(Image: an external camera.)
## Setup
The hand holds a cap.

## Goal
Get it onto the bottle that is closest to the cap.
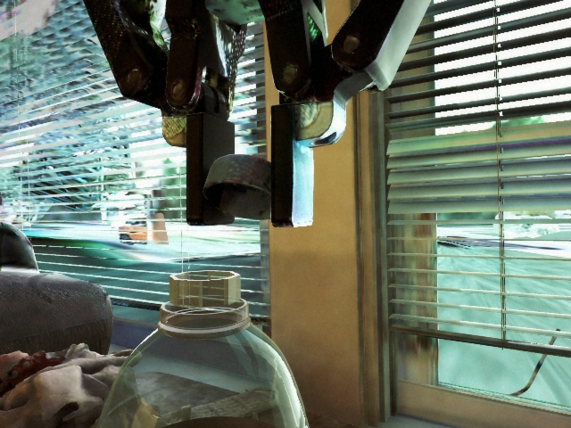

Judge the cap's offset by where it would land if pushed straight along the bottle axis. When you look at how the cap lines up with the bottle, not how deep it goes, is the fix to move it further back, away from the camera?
No

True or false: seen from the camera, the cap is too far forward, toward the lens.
False

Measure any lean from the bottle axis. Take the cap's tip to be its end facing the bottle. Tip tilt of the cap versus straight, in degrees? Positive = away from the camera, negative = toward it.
-24°

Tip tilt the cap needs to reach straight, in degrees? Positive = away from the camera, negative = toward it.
+24°

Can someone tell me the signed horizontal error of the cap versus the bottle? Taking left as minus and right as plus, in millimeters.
+12.0 mm

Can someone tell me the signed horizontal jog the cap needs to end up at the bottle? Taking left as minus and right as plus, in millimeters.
-12.0 mm

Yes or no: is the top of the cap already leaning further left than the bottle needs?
no
